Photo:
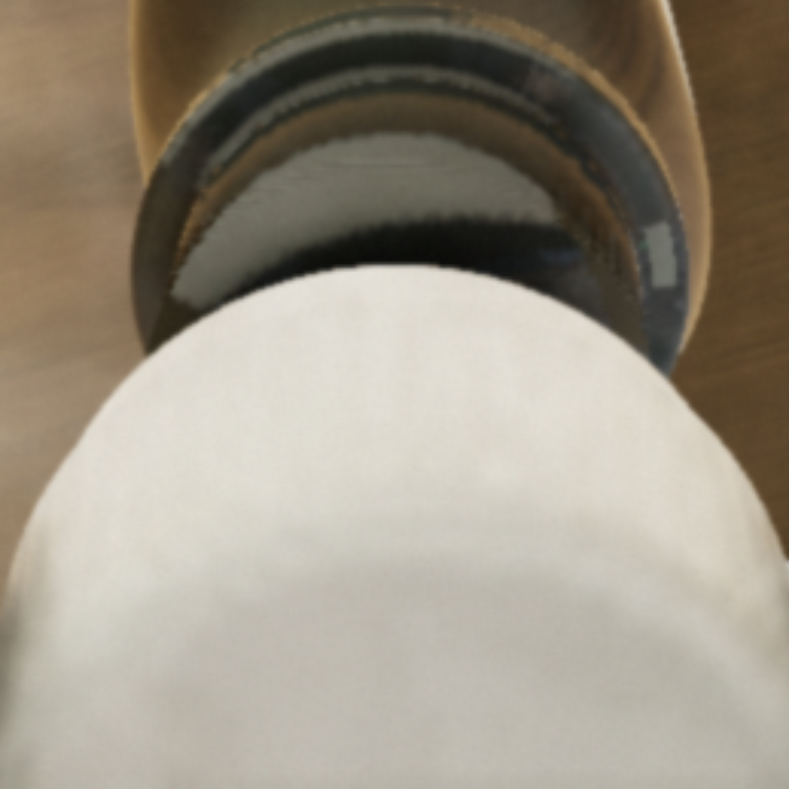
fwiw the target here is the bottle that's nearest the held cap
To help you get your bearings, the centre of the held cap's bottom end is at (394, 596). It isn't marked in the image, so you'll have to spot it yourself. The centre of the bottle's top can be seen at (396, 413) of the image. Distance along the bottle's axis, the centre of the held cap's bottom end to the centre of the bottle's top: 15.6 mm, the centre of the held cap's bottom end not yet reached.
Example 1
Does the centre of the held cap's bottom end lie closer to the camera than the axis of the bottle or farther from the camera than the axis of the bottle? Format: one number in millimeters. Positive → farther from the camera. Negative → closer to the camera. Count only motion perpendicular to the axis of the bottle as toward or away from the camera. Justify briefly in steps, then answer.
Leading end at (394, 596), bottle at (396, 413)
Gap along the axis ≈ 15.6 mm
Pushed straight on, it lands at (407, 424)
Its miss has a component of 9.2 px farther from the camera
Scale that way ≈ 19.6 px/mm
Offset = 9.2 / 19.6 = 0.5 mm
Final answer: 0.5
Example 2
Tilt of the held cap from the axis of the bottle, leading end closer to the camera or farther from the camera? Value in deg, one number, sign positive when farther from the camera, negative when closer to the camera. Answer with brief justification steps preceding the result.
If it were straight, the held cap would be seen about 30° from end-on
It's seen about 27° from end-on
Its rear end leans 30 - 27 = 3° closer to the camera, so its leading end points farther from the camera
Final answer: 3
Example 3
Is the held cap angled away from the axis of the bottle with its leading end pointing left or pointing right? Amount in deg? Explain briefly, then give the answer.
Leading end at (394, 596)
10 mm back along its center line: (402, 725)
If it were straight, that would be at (383, 736)
The difference has a component of 18.7 px right
At about 27.13 px/mm, that's 18.7 / 27.13 = 0.7 mm
Its rear end leans asin(0.7 / 10) = 4° that way, so its leading end points left
Final answer: left, 4 deg
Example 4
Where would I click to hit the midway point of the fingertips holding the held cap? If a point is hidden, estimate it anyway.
(395, 567)
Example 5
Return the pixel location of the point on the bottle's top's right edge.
(656, 437)
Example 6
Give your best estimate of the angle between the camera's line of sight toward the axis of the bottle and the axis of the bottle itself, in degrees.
26 deg
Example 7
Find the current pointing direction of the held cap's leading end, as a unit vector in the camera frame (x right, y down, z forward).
[-0.01, -0.21, 0.98]
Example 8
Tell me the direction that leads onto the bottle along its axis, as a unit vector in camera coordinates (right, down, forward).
[0.06, -0.26, 0.97]
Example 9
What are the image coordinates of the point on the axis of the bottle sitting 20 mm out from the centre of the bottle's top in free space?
(375, 642)
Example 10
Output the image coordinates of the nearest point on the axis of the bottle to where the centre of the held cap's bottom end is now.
(381, 584)
